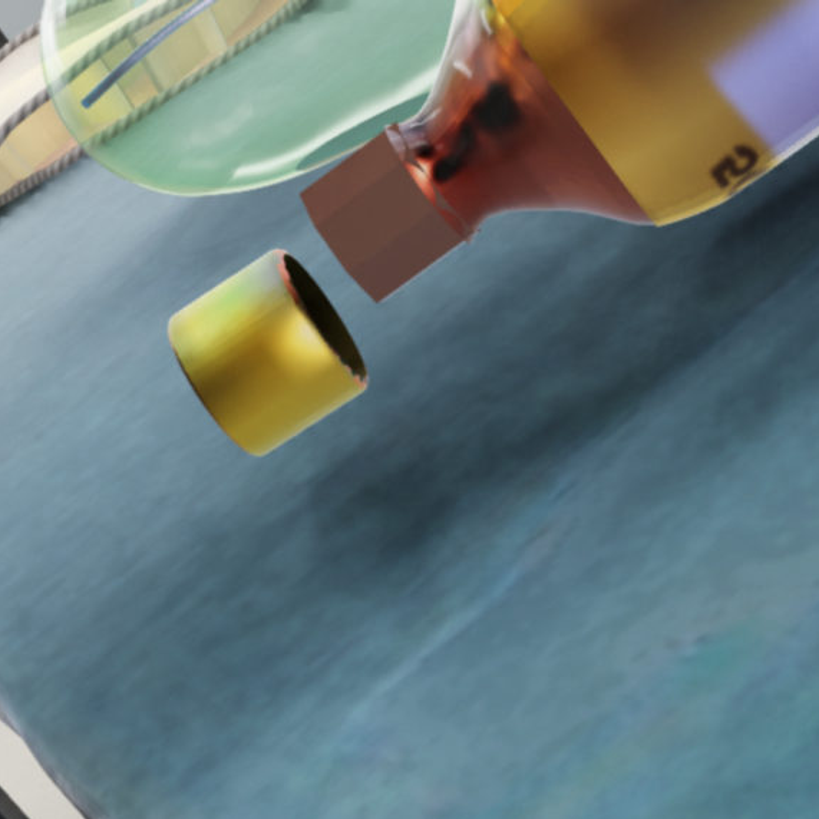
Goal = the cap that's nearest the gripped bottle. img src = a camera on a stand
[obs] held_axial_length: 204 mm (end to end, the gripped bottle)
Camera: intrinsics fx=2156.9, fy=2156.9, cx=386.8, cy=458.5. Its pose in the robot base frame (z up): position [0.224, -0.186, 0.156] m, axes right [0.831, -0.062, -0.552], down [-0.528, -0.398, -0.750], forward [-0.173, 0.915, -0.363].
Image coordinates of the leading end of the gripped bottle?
[342, 248]
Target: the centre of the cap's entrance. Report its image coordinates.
[325, 316]
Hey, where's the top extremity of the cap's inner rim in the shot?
[284, 253]
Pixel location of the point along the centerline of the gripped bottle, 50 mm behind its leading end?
[553, 92]
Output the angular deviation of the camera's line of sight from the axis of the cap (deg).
81°
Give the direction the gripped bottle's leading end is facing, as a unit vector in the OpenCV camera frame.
[-0.80, 0.57, 0.20]
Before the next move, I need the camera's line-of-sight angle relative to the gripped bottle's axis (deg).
81°
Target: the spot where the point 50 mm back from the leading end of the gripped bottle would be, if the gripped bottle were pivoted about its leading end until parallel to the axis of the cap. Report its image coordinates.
[561, 104]
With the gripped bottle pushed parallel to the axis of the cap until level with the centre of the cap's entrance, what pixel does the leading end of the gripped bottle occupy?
[297, 277]
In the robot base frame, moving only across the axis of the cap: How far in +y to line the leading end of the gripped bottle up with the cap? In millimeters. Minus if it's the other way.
0.0
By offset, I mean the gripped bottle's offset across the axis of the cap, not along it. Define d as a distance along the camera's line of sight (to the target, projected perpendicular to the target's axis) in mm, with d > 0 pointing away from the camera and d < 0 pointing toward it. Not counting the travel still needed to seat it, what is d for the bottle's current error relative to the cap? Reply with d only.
-2.8
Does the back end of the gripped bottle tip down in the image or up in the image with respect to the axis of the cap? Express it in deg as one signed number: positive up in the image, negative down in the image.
3
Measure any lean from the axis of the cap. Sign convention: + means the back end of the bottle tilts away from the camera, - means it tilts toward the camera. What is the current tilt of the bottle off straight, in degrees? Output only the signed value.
-2
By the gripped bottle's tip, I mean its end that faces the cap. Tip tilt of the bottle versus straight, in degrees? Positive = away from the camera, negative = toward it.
+2°
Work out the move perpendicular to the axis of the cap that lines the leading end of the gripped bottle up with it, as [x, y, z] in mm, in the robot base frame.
[0.0, 0.0, -9.6]
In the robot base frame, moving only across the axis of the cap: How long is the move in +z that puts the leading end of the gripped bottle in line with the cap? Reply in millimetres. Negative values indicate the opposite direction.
-9.6
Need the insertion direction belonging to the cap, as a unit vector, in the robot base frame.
[-1.00, 0.00, 0.00]
